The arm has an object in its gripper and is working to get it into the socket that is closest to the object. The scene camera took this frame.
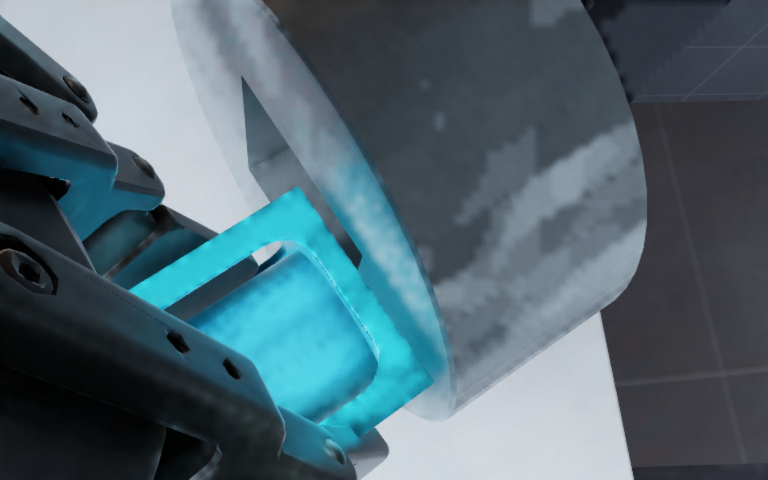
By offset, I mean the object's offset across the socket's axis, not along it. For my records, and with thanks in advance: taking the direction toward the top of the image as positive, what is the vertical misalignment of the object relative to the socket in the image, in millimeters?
-25.6 mm

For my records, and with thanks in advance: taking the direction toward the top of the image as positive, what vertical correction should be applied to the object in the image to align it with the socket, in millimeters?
+25.6 mm

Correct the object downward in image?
No

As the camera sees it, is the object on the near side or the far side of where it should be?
the near side

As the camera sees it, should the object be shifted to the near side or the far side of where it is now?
the far side

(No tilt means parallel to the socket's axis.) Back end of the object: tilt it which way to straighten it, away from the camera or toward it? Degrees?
Toward the camera, 3.7°

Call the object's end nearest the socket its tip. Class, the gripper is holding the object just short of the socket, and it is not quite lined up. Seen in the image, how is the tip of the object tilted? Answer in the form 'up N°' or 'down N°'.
up 2.5°

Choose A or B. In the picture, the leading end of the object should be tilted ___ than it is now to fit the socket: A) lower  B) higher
A
